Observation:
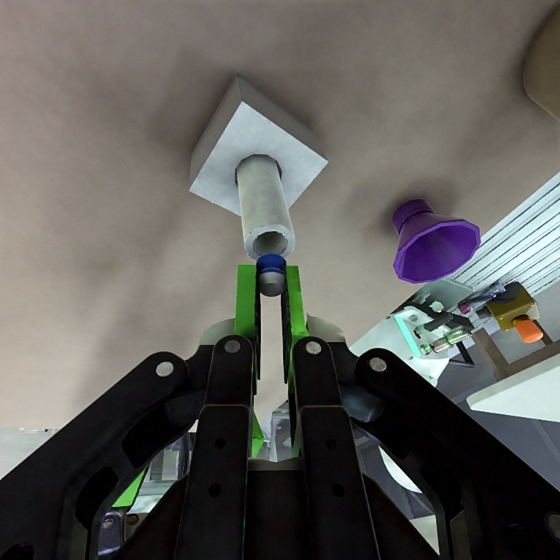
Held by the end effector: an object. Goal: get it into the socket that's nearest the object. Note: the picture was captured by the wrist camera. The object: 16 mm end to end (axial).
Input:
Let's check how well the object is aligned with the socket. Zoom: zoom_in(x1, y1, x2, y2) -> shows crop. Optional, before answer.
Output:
zoom_in(230, 220, 330, 320)
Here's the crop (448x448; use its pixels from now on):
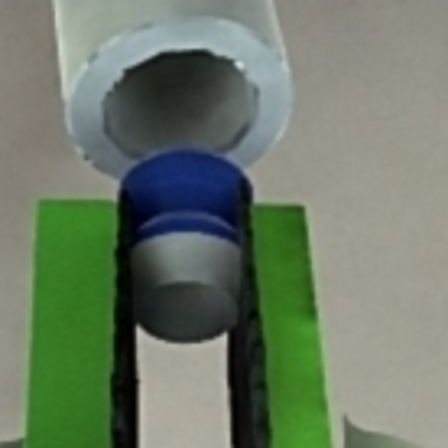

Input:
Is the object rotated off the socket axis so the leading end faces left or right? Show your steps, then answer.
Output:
Leading end at (185, 178)
10 mm back along its center line: (185, 260)
If it were straight, that would be at (199, 255)
The difference has a component of 13.8 px left
At about 10.88 px/mm, that's 13.8 / 10.88 = 1.3 mm
Its tail end leans asin(1.3 / 10) = 7° that way, so its leading end points right
Answer: Right

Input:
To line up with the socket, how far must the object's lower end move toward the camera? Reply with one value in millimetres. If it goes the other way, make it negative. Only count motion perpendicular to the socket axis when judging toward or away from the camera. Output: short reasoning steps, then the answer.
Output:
Leading end at (185, 178), socket at (181, 110)
Gap along the axis ≈ 4.0 mm
Pushed straight in, it lands at (180, 150)
Its miss has a component of 38.7 px away from the camera
Scale that way ≈ 7.58 px/mm
Offset = 38.7 / 7.58 = 5.1 mm
Answer: +5.1
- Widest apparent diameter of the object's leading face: 121 px
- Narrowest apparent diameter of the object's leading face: 80 px
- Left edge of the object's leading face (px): (125, 183)
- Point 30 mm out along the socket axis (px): (225, 358)
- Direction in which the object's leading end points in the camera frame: [-0.02, -0.79, 0.62]
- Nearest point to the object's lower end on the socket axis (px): (186, 139)
